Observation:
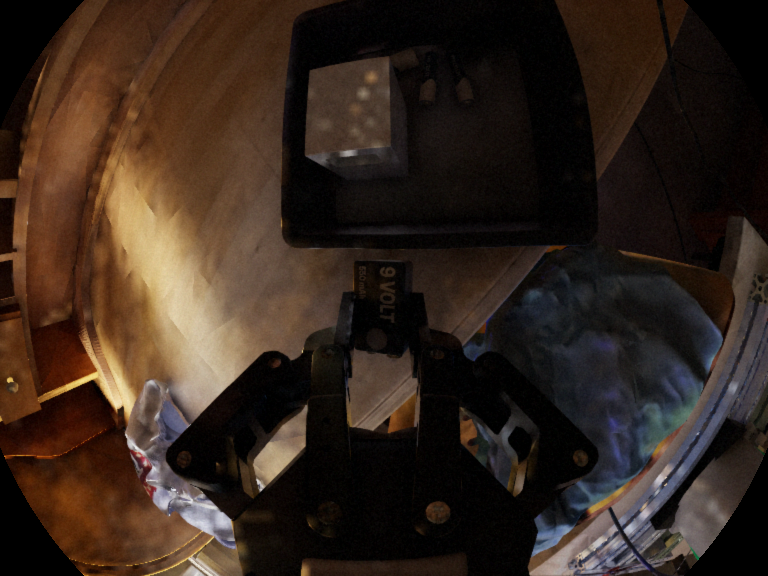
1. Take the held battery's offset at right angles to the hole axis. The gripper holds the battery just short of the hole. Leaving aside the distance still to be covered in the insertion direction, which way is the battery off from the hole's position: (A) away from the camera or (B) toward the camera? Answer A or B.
B
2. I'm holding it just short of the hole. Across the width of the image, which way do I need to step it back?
To the left.
